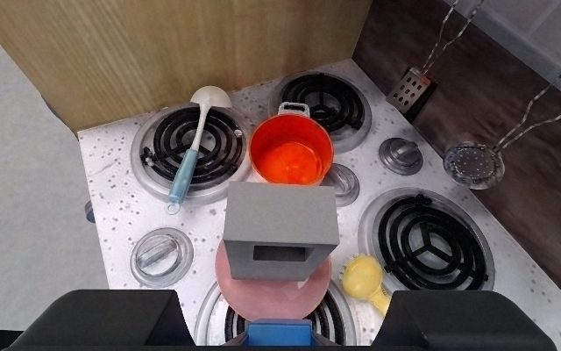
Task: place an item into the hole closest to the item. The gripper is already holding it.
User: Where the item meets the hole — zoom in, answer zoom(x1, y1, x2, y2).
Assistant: zoom(210, 191, 370, 351)
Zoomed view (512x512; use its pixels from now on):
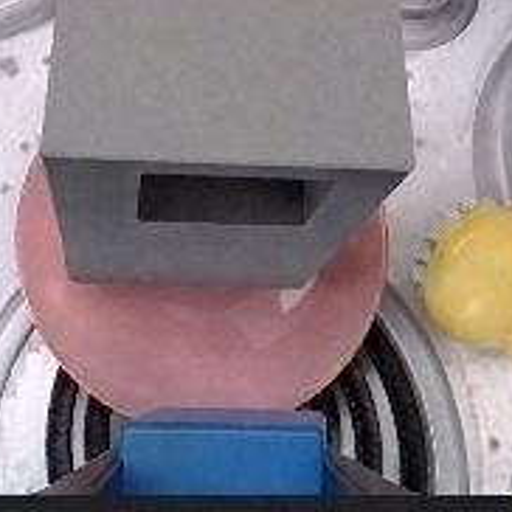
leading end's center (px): [230, 415]
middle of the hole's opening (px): [229, 202]
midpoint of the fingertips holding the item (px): [215, 471]
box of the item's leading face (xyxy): [118, 405, 325, 426]
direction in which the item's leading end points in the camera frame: [0.01, -0.92, 0.38]
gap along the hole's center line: 3.5 cm
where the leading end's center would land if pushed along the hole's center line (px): [231, 196]
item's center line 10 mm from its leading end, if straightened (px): [230, 487]
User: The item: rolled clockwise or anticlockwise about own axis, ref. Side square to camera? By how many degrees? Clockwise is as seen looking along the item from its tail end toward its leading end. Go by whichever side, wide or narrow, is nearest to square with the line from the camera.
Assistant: anticlockwise, 5.9°
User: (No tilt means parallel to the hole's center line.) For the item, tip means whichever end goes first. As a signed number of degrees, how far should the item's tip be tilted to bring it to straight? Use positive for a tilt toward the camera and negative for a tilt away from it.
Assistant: -8.1°
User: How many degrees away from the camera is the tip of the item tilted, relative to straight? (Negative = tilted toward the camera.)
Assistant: -8.1°
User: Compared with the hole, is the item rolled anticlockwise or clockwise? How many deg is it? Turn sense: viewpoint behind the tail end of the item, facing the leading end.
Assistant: anticlockwise, 12.0°
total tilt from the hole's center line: 8.1°
